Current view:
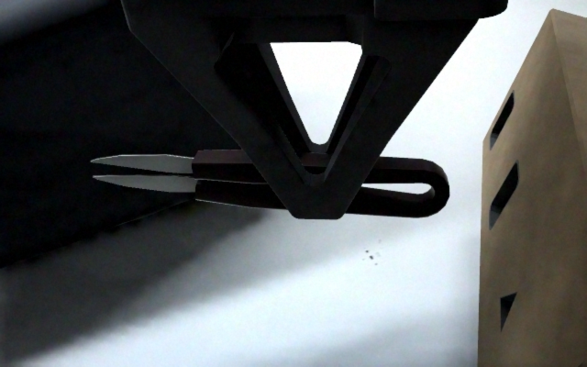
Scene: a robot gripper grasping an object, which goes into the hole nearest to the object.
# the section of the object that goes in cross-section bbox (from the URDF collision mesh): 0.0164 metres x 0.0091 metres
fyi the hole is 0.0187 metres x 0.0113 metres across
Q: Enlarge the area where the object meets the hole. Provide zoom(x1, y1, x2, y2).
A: zoom(300, 50, 550, 300)
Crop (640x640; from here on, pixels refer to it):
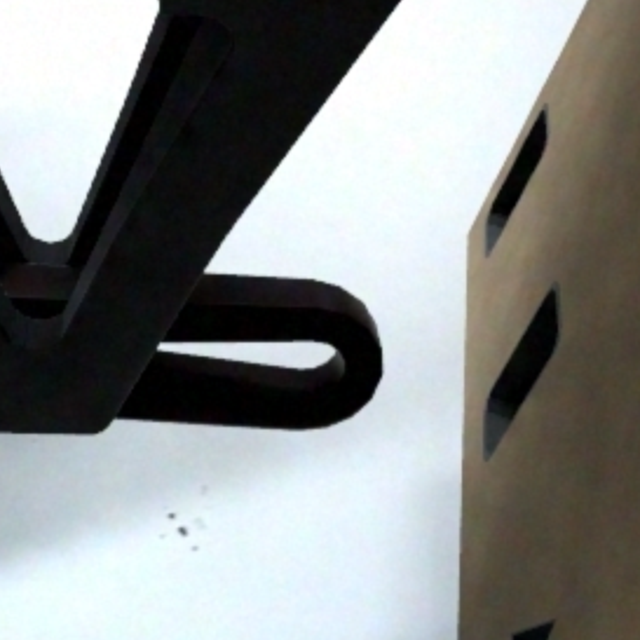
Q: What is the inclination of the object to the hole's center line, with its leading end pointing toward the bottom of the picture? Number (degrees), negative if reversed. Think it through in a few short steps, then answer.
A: Leading end at (380, 360)
20 mm back along its center line: (199, 349)
If it were straight, that would be at (207, 305)
The difference has a component of 44.1 px toward the bottom of the picture
At about 8.87 px/mm, that's 44.1 / 8.87 = 5.0 mm
Its rear end leans asin(5.0 / 20) = 14° that way, so its leading end points toward the top of the picture
Final answer: -14
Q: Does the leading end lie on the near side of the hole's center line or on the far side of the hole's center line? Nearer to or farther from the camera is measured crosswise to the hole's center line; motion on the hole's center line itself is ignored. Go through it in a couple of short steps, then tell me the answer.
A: Leading end at (380, 360), hole at (520, 373)
Gap along the axis ≈ 15.6 mm
Pushed straight in, it lands at (518, 403)
Its miss has a component of 8.3 px to the near side
Scale that way ≈ 2.51 px/mm
Offset = 8.3 / 2.51 = 3.3 mm
Final answer: near side
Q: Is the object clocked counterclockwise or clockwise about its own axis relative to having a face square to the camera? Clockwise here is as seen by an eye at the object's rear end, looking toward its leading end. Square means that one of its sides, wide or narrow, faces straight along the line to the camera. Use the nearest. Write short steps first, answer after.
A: Across its leading end, its midline runs from (374, 392) to (386, 326)
Square to the camera, that would run from (377, 399) to (382, 320)
So it's rolled about 33° clockwise
Final answer: clockwise
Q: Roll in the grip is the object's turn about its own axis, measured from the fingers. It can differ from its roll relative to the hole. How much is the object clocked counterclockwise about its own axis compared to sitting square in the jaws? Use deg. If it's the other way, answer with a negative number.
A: +6
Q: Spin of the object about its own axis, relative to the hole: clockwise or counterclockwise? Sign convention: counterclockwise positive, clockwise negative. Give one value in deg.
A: +7
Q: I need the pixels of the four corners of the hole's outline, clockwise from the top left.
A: (555, 281), (558, 343), (485, 462), (486, 399)
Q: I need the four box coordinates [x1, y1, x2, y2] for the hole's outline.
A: [485, 281, 558, 462]
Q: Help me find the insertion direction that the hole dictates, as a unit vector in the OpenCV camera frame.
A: [0.95, 0.31, -0.10]
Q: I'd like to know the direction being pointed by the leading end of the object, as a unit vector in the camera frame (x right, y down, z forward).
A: [0.99, 0.06, -0.10]
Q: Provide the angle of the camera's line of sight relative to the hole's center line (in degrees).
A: 75
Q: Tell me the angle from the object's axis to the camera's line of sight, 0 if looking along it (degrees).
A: 79
